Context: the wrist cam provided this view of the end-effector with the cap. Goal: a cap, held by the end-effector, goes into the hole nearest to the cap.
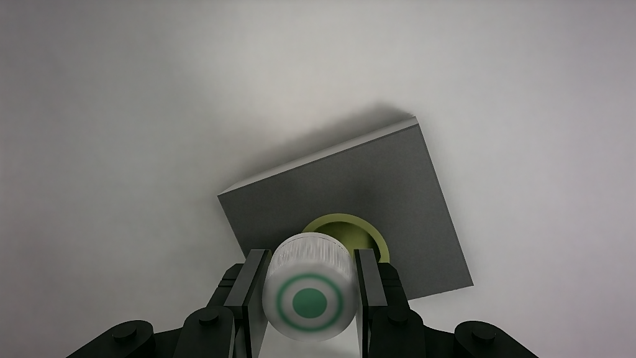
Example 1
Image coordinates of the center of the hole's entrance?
[341, 258]
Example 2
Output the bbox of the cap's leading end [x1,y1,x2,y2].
[270, 231, 353, 306]
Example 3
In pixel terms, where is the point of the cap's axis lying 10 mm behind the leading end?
[310, 286]
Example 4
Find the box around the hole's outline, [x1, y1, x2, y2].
[303, 221, 380, 293]
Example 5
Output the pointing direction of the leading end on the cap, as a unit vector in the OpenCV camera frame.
[0.02, -0.29, 0.96]
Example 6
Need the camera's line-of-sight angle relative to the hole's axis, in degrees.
28.0
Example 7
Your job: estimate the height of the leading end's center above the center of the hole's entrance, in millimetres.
21.7
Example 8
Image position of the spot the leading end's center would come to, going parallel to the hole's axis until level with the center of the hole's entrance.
[323, 244]
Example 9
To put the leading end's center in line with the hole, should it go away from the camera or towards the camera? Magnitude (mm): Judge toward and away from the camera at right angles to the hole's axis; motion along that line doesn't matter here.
2.7 mm away
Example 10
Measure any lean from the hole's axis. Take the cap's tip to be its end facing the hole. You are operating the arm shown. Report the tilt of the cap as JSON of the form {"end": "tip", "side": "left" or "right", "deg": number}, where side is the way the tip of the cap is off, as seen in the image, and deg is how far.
{"end": "tip", "side": "left", "deg": 10.3}
